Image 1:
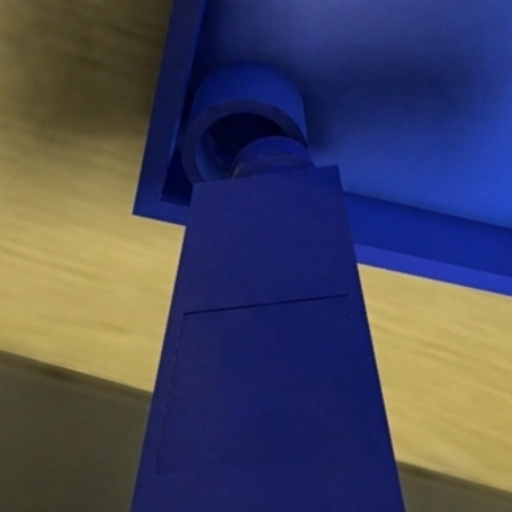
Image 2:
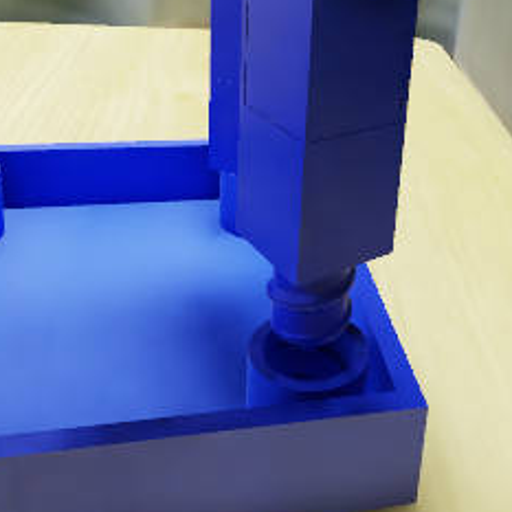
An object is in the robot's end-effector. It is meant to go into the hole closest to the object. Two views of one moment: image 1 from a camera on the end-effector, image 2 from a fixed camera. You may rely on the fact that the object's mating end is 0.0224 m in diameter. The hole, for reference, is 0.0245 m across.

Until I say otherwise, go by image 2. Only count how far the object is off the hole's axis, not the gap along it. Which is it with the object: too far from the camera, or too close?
Too far from the camera, 8 mm.
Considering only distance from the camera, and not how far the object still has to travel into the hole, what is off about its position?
It is too far from the camera
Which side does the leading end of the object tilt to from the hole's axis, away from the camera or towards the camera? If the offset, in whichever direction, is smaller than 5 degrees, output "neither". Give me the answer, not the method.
neither
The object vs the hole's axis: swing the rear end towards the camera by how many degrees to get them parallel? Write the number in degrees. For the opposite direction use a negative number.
0.3
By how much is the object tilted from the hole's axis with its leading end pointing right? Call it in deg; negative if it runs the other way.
-0.1
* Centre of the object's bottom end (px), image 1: (274, 170)
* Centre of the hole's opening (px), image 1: (244, 157)
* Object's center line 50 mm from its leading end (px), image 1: (277, 319)
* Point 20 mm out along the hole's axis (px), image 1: (241, 202)
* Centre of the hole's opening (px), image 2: (309, 347)
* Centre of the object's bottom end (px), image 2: (307, 323)
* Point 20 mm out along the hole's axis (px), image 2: (313, 281)
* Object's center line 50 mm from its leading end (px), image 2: (318, 153)
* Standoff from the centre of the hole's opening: 0.2 cm
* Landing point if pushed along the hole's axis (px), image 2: (307, 328)
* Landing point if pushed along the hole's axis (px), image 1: (274, 166)
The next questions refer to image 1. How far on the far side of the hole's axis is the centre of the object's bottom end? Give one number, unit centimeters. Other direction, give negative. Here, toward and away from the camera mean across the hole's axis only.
0.3
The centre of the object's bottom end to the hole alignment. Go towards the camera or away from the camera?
Towards
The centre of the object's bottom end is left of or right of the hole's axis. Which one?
Right
